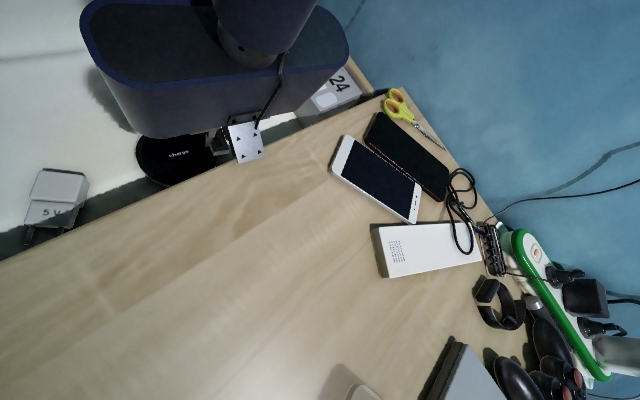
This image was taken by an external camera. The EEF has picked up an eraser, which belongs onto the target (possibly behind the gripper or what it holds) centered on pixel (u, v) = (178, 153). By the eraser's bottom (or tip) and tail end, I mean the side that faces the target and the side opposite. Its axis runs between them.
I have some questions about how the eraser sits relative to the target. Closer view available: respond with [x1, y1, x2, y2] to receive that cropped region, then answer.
[100, 40, 350, 290]
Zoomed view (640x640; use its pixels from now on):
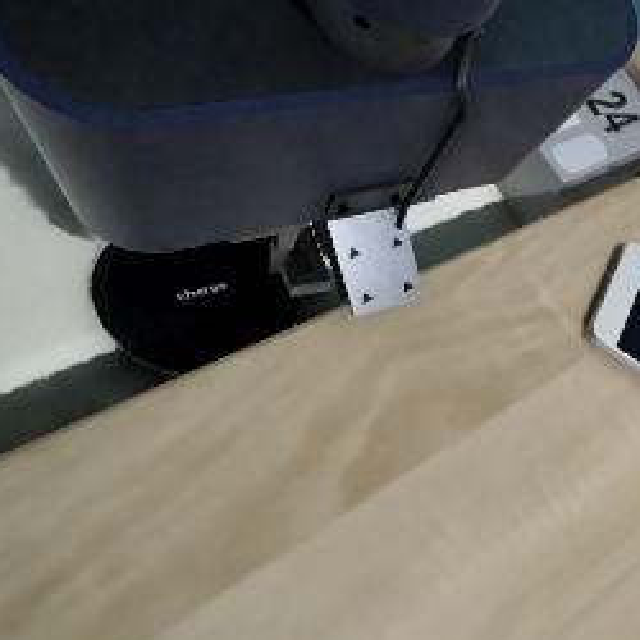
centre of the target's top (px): [202, 291]
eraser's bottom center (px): [295, 258]
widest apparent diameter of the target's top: 210 px
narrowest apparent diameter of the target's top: 158 px
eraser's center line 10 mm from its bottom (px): [297, 248]
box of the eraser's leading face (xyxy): [260, 220, 329, 298]
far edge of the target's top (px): [209, 214]
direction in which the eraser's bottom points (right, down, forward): [-0.45, 0.28, 0.85]

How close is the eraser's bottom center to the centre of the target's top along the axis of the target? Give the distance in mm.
Unclear at this size: about 0 to 35 mm. A closer look would help.
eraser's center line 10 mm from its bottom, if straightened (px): [297, 247]
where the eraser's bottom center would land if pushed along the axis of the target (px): [291, 278]

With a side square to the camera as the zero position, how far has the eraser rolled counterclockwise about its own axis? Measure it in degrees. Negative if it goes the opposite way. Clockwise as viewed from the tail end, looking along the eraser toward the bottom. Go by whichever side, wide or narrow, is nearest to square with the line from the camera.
28

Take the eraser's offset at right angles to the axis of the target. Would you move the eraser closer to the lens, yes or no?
Yes

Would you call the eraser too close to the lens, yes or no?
No
